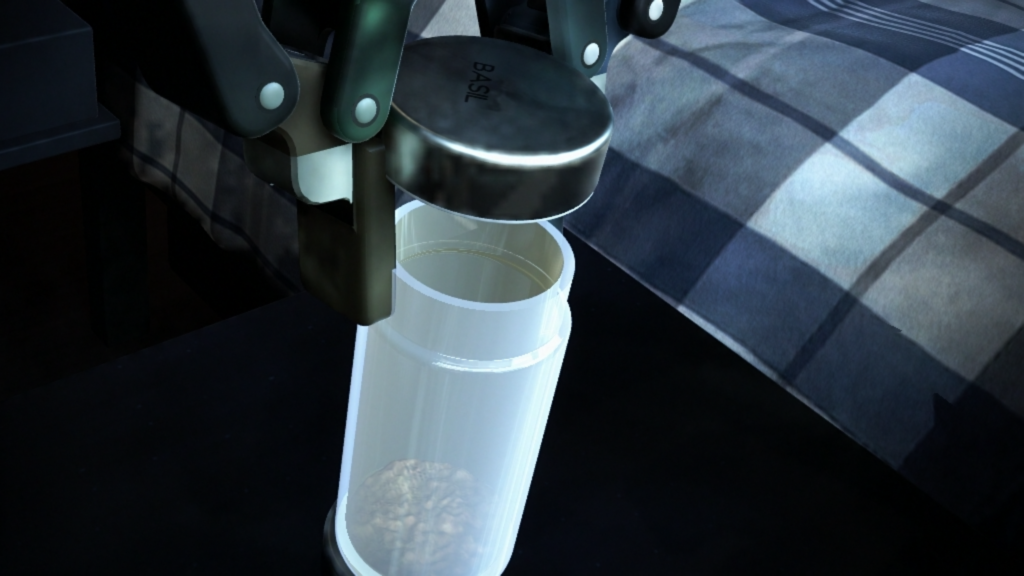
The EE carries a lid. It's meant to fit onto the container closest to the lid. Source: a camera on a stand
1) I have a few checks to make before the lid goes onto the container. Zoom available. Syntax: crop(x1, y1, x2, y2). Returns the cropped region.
crop(330, 110, 680, 460)
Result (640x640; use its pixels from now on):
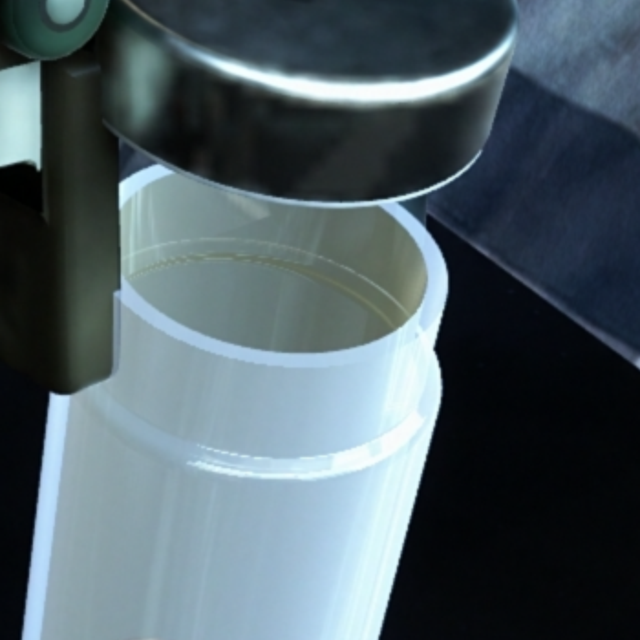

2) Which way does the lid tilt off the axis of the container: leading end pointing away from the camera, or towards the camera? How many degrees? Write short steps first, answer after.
If it were straight, the lid would be seen about 60° from end-on
It's seen about 59° from end-on
Its tail end leans 60 - 59 = 1° towards the camera, so its leading end points away from the camera
So: 1° away

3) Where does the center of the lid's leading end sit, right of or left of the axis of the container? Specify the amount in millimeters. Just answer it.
2.0 mm left

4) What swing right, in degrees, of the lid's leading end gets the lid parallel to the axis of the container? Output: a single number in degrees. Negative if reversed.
2

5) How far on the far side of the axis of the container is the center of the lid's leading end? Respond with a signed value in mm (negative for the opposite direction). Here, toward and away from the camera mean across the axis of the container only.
4.6

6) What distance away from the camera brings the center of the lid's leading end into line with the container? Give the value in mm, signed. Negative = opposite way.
-4.6
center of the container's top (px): (270, 251)
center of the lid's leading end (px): (280, 81)
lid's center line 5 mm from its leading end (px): (289, 40)
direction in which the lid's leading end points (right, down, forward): [-0.20, 0.77, 0.61]
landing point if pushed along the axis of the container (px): (256, 224)
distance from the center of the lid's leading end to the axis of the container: 5.0 mm
